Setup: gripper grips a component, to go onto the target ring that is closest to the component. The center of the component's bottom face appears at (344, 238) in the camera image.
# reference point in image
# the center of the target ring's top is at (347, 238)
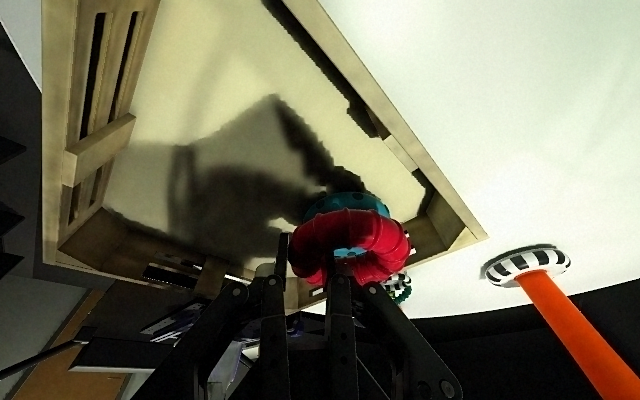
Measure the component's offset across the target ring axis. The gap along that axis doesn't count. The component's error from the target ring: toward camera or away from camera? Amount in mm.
Toward camera, 34.3 mm.
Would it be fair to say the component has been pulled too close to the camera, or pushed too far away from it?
pulled
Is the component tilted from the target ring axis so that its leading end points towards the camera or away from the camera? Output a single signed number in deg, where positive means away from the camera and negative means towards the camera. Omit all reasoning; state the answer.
-1
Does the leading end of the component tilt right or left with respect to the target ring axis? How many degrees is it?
Right, 1 degree
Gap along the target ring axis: 22.3 mm
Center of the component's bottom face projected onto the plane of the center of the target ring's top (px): (341, 218)
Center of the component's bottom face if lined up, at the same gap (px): (350, 257)
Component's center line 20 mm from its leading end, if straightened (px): (347, 259)
